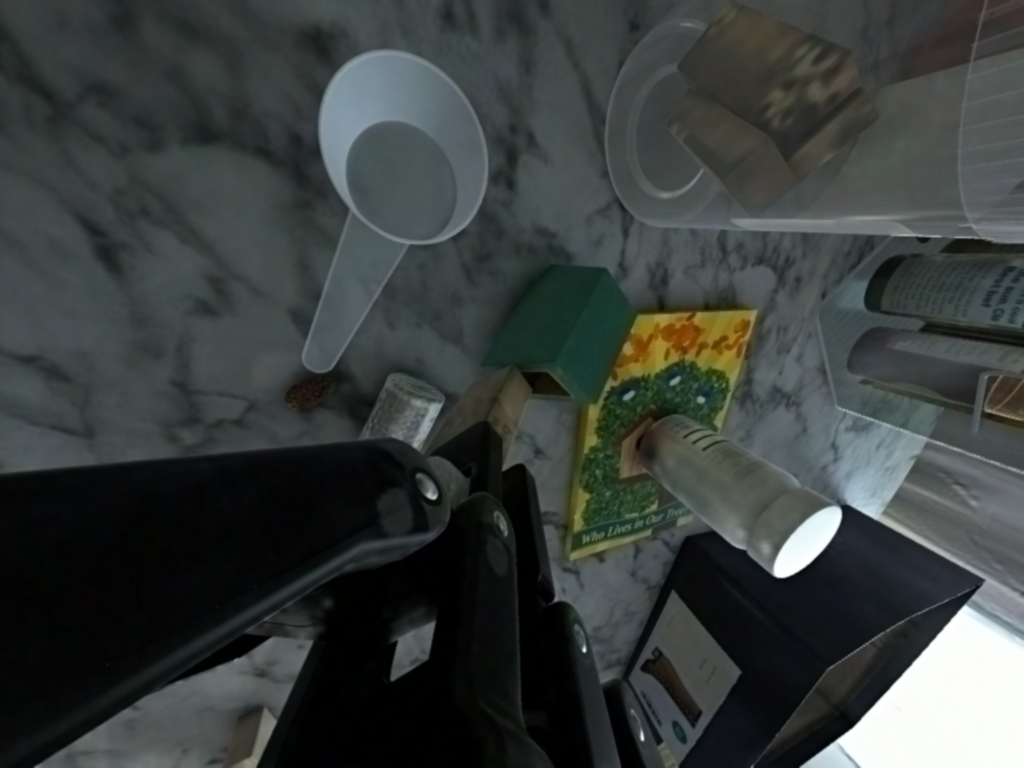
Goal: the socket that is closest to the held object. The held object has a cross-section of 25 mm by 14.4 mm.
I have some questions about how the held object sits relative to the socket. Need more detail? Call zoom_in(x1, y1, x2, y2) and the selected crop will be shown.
zoom_in(410, 260, 590, 440)
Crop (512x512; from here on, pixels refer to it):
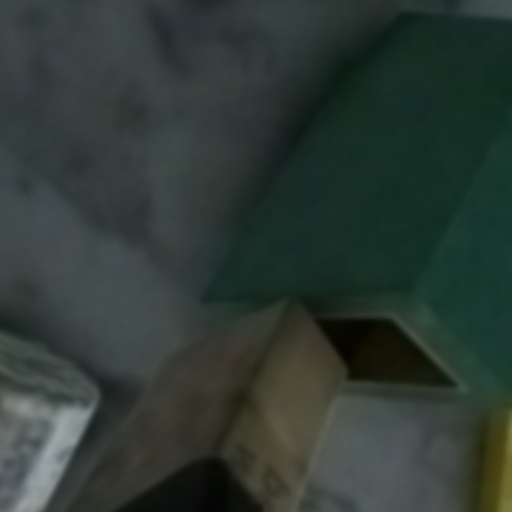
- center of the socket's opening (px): (361, 352)
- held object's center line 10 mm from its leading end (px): (235, 401)
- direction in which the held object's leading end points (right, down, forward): [0.27, -0.57, 0.78]
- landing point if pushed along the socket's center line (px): (284, 314)

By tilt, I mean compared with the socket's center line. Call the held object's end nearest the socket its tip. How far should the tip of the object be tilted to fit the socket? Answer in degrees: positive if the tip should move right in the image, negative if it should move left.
+4°

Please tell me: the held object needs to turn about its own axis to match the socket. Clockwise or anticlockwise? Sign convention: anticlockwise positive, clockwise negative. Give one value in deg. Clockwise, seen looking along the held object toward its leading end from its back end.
0

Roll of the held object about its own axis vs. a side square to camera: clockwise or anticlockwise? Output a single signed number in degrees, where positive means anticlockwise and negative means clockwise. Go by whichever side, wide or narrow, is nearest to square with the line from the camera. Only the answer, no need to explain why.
-32

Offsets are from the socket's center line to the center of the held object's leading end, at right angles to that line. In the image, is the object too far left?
Yes

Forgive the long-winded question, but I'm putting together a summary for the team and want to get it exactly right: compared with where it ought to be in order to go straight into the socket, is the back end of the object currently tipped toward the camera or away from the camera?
Toward

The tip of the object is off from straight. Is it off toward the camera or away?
away
